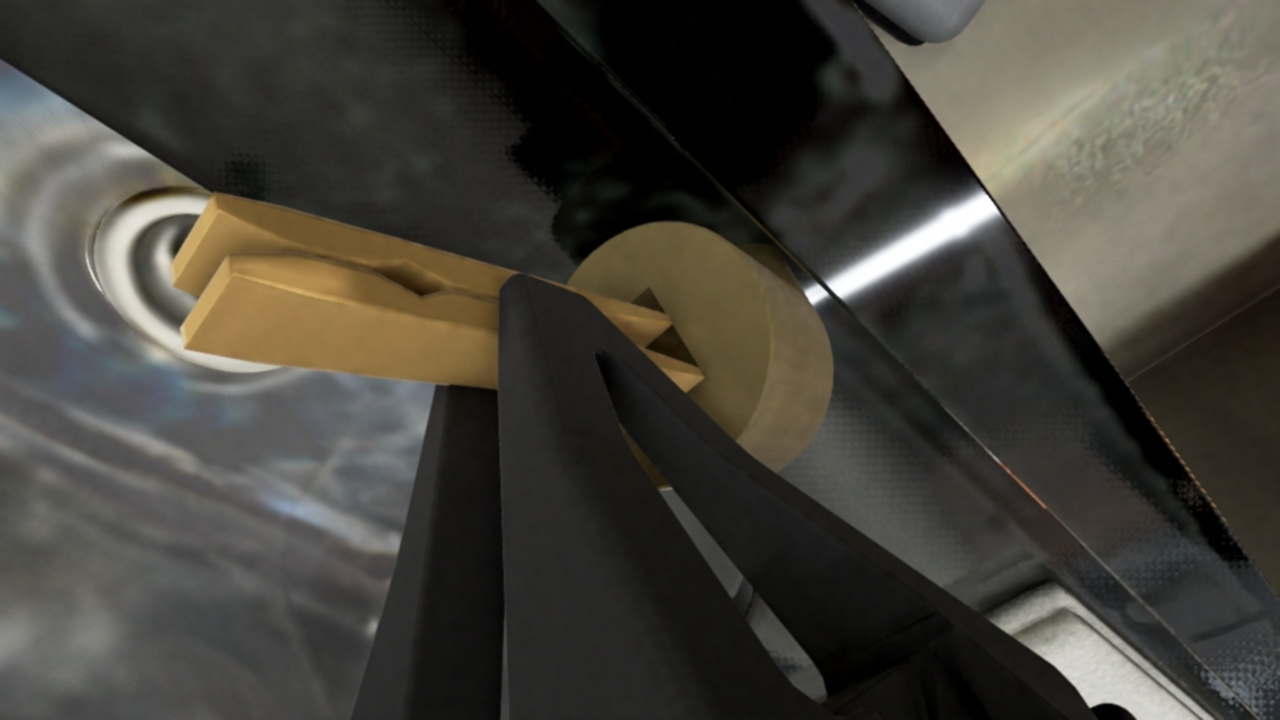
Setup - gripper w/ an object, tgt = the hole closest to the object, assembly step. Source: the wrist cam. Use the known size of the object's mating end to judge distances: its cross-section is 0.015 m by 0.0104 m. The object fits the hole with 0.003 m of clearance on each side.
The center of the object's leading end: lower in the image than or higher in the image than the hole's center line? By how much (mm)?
lower, 0.6 mm
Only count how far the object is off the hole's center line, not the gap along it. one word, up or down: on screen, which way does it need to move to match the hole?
up
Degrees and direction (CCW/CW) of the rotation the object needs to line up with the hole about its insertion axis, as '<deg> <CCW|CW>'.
2 CCW
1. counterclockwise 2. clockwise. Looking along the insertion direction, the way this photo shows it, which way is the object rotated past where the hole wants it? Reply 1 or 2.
2
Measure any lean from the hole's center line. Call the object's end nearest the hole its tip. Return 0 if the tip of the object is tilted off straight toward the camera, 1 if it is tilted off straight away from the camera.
0
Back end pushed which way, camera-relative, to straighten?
Toward the camera.
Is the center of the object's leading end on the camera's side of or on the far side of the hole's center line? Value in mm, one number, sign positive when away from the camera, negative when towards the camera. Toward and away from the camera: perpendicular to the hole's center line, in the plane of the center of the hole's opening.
-6.3
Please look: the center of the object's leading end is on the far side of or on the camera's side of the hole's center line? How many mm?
camera's side, 6.3 mm
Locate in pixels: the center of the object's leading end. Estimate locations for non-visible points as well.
[666, 361]
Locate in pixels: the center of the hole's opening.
[643, 352]
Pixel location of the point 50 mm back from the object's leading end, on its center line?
[453, 319]
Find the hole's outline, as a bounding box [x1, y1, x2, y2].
[593, 286, 700, 419]
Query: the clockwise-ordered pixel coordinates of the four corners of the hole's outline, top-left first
[593, 336], [649, 286], [700, 369], [638, 419]
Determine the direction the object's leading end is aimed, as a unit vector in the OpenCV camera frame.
[0.57, 0.11, 0.81]
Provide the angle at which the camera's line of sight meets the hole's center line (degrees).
34°
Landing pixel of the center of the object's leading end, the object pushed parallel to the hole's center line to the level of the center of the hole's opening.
[669, 362]
